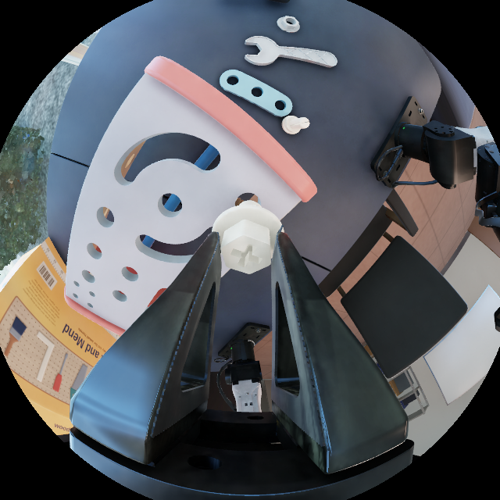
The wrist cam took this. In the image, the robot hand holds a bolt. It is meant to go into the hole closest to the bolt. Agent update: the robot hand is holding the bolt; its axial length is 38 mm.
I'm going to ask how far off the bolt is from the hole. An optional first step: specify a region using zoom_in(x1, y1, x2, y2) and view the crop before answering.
zoom_in(210, 160, 310, 260)
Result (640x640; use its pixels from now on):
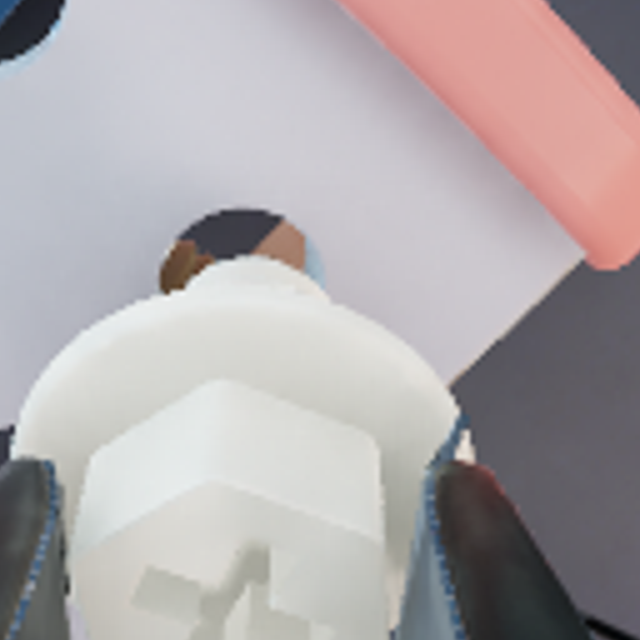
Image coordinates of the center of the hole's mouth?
x=240, y=287
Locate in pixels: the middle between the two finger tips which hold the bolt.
x=242, y=519
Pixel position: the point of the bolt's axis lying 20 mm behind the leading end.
x=239, y=448
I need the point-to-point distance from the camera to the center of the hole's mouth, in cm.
11.1 cm
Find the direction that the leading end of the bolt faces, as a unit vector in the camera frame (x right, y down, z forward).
[0.04, -0.67, 0.74]
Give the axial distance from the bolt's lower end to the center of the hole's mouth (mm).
6.3
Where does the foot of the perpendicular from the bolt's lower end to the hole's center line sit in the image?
x=249, y=311
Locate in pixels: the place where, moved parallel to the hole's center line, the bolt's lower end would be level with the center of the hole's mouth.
x=242, y=291
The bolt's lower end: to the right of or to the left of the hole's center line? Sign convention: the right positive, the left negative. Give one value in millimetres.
0.0
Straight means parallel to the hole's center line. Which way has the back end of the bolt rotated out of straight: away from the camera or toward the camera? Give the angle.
Away from the camera, 6°
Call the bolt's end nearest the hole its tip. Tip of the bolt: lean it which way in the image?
Left
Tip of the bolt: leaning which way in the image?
Right
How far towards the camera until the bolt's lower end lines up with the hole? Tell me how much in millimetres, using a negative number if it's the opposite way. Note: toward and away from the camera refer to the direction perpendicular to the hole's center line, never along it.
0.4
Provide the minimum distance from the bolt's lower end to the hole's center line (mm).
0.4
